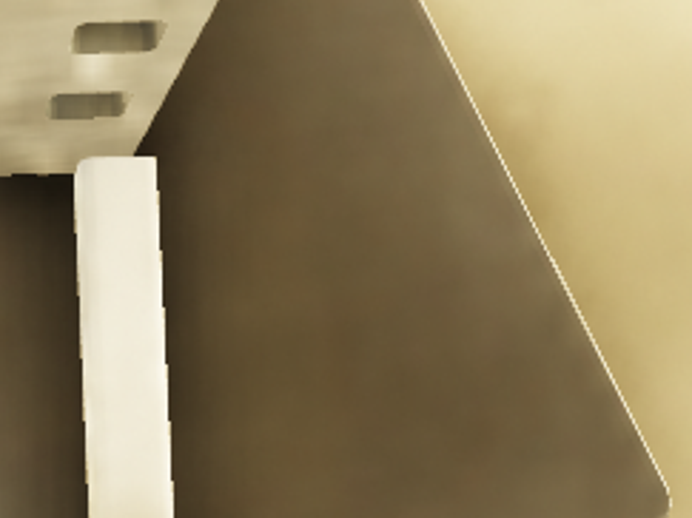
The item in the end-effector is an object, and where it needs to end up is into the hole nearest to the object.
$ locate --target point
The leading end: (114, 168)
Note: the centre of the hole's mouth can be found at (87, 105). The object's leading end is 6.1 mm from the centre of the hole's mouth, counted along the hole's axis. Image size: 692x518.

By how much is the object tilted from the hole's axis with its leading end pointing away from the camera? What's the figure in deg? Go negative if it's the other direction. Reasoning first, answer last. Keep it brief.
If it were straight, the object would be seen about 74° from end-on
It's seen about 74° from end-on
Its back end leans 74 - 74 = 0°
Answer: 0
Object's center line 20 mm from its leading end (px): (124, 378)
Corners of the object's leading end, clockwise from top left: (81, 158), (157, 156), (145, 177), (72, 179)
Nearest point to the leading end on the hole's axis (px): (91, 169)
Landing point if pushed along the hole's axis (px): (110, 104)
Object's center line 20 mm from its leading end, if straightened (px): (124, 379)
